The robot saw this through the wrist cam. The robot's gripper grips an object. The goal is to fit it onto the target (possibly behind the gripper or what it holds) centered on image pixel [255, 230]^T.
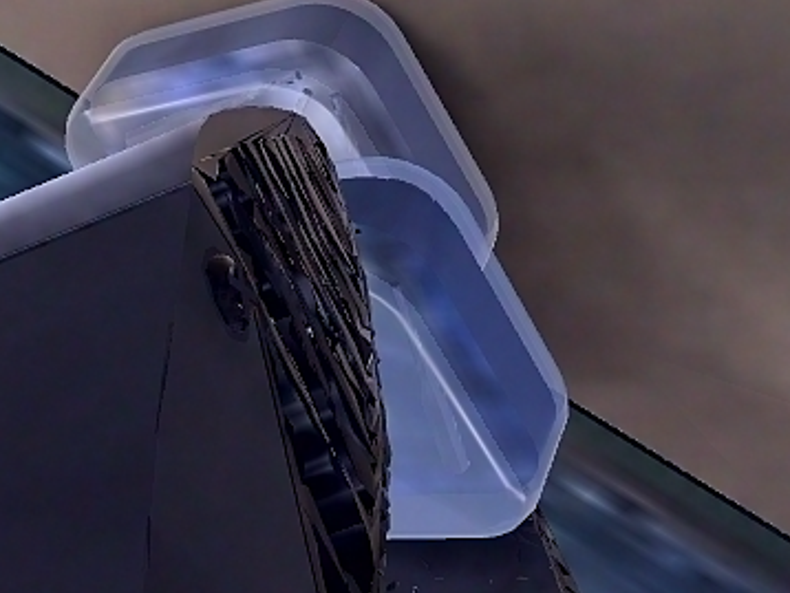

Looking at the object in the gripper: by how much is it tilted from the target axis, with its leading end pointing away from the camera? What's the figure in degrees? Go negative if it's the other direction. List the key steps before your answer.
Leading end at [356, 303]
10 mm back along its center line: [318, 381]
If it were straight, that would be at [319, 380]
The difference has a component of 0.8 px farther from the camera
At about 6.66 px/mm, that's 0.8 / 6.66 = 0.1 mm
Its back end leans asin(0.1 / 10) = 1° that way, so its leading end points closer to the camera
Final answer: -1
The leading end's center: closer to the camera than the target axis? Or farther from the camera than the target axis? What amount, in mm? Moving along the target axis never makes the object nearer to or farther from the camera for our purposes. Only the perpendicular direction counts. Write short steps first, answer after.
Leading end at [356, 303], target at [255, 230]
Gap along the axis ≈ 5.9 mm
Pushed straight on, it lands at [377, 259]
Its miss has a component of 30.2 px closer to the camera
Scale that way ≈ 6.64 px/mm
Offset = 30.2 / 6.64 = 4.5 mm
Final answer: Closer, 4.5 mm
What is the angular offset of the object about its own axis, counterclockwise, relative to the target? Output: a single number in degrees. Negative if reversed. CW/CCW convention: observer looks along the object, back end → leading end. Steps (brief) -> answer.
Across its leading end, its midline runs from [210, 317] to [521, 286]
Matched to the target, that would run from [212, 320] to [519, 283]
So it's rolled about 1° clockwise
Final answer: -1
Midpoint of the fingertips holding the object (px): [364, 302]
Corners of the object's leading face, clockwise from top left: [122, 186], [437, 137], [596, 422], [291, 437]
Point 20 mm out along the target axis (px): [173, 378]
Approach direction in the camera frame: [0.36, -0.62, 0.70]
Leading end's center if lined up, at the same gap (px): [232, 271]
